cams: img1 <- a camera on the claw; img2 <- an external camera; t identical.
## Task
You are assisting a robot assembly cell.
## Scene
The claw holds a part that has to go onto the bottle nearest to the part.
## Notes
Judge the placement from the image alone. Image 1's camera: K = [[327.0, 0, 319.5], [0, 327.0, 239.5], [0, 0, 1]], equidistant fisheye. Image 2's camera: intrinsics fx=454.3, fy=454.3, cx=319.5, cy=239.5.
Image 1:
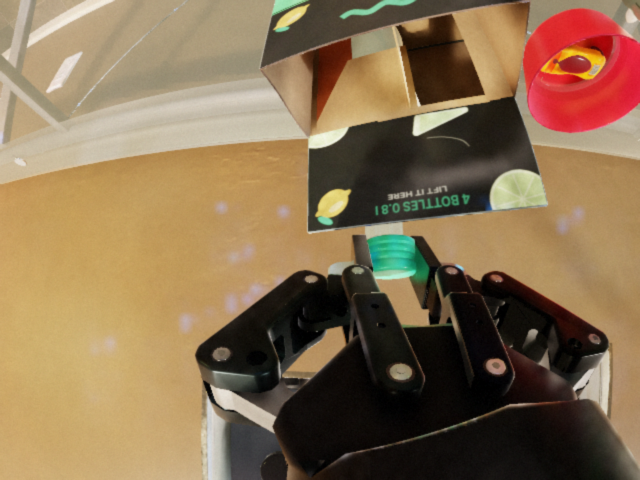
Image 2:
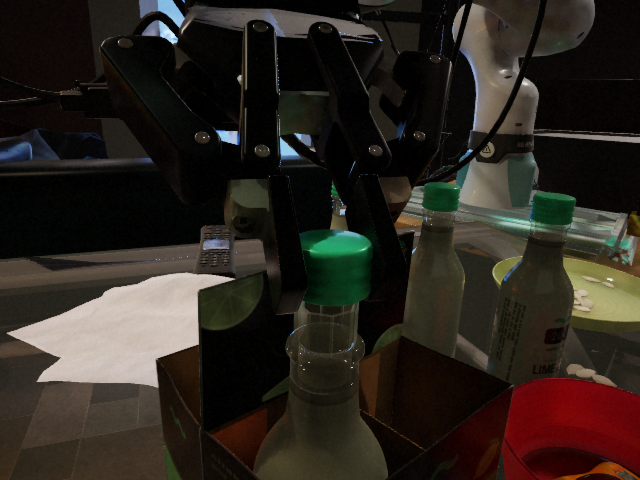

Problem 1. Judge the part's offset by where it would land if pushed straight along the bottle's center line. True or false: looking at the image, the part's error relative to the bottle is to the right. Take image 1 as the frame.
True
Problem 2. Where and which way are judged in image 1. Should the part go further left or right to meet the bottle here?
left
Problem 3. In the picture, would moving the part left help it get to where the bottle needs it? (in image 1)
Yes
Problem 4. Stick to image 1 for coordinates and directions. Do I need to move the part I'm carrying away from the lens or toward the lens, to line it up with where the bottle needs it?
I need to move it away from the lens.
